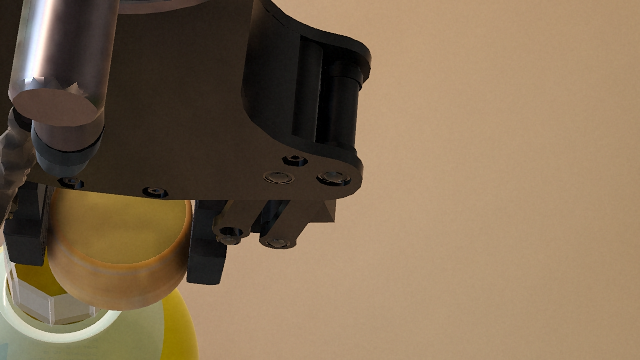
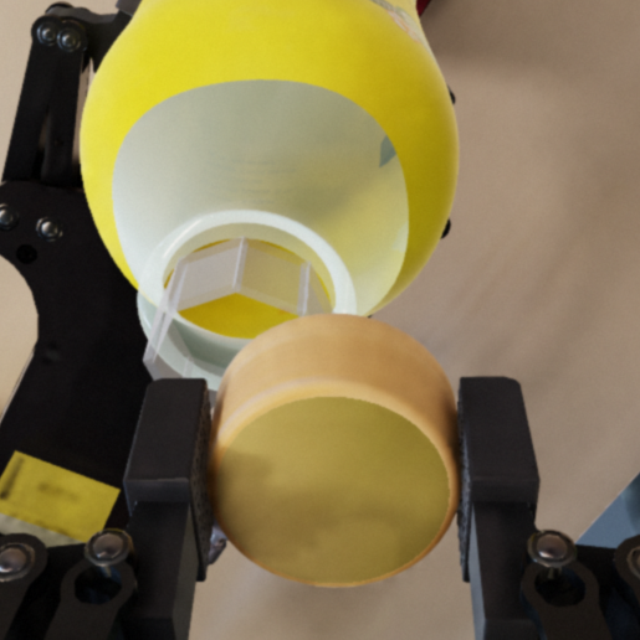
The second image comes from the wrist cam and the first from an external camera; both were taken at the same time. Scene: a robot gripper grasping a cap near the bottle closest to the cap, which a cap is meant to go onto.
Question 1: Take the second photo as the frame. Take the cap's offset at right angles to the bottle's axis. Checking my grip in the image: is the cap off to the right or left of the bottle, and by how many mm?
Right, 13.4 mm

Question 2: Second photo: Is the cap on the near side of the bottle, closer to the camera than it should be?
No

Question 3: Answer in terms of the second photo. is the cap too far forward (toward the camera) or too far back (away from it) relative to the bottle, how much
too far back, 1.0 mm

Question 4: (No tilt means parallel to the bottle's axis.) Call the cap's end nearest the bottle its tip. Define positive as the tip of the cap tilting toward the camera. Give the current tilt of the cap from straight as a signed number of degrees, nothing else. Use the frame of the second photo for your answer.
-5

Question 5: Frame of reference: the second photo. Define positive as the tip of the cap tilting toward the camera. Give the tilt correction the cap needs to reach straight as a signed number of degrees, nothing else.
5

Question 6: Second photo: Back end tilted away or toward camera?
toward
